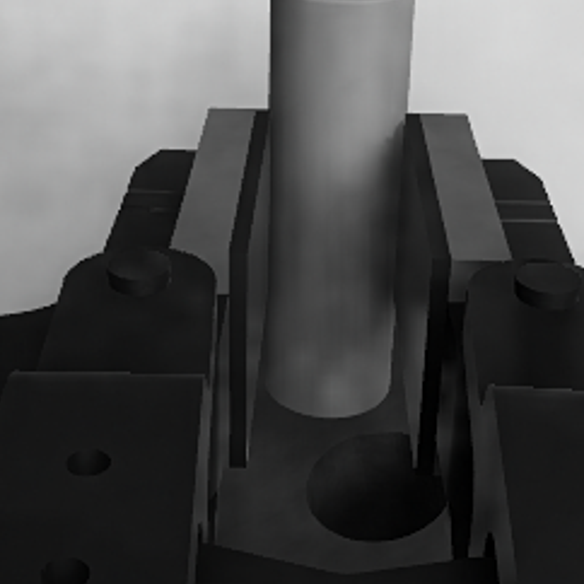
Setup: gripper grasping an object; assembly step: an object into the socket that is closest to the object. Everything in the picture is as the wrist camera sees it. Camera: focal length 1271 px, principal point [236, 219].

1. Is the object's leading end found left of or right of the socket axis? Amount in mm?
4 mm left

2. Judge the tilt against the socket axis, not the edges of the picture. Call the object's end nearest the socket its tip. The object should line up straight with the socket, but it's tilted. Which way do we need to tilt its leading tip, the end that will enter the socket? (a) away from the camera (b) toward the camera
a

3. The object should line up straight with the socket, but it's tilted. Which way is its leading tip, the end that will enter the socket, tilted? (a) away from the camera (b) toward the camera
b

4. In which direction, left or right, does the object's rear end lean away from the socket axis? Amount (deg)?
10 degrees right

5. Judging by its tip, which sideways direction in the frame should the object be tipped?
Right

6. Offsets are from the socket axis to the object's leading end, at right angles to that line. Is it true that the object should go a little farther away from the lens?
No

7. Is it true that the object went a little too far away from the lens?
Yes
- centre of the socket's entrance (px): [378, 484]
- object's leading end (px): [326, 385]
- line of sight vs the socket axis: 44 degrees
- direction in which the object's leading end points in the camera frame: [0.00, 0.90, 0.44]
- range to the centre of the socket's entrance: 15.7 cm
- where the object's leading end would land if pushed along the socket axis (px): [337, 446]
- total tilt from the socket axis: 13 degrees
